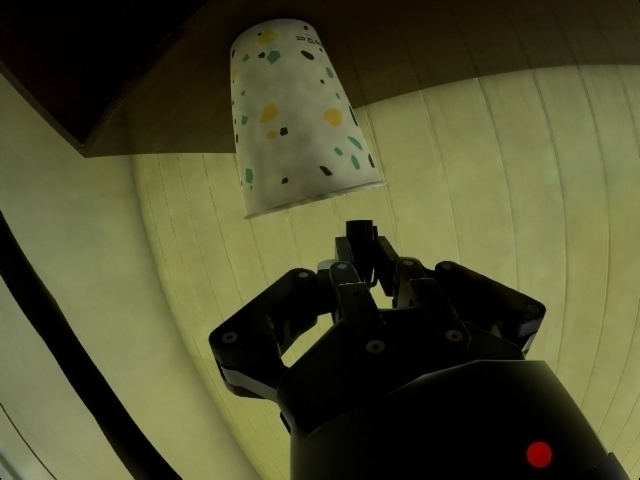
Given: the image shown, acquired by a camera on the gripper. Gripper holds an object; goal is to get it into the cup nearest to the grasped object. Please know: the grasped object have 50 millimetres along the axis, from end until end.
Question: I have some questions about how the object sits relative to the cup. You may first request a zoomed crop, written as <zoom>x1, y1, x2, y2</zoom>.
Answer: <zoom>200, 60, 520, 380</zoom>
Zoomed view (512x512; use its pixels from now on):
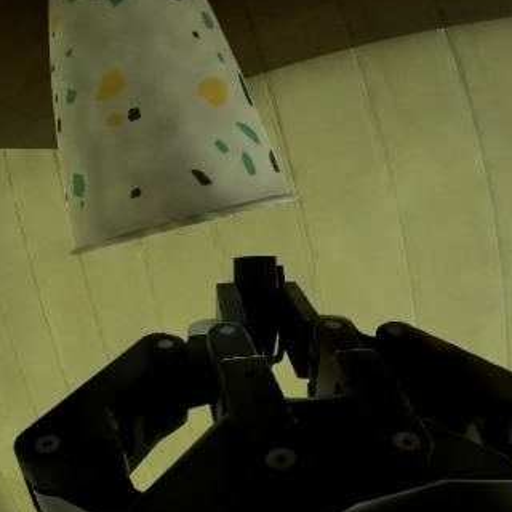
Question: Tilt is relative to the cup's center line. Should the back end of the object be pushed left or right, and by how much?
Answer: Right, 11°
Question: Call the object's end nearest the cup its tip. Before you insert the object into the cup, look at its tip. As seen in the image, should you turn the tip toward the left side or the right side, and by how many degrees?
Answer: The left side, 11 degrees
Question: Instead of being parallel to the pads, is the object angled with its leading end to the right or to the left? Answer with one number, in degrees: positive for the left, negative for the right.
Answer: 0
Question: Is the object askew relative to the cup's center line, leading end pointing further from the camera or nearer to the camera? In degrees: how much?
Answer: further, 3°
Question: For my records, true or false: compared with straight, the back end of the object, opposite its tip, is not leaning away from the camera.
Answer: True
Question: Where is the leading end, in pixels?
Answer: (254, 256)
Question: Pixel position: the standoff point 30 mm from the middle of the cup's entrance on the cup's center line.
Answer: (200, 302)
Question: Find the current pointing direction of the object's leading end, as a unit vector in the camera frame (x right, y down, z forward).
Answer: [-0.04, -0.99, -0.10]
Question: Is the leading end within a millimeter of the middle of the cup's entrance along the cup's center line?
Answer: no
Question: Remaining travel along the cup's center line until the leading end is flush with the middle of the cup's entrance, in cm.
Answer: 1.80 cm
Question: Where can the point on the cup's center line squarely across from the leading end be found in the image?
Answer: (193, 272)
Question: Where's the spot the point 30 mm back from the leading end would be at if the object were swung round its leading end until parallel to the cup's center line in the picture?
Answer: (270, 329)
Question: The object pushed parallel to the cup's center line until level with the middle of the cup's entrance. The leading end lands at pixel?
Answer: (244, 211)
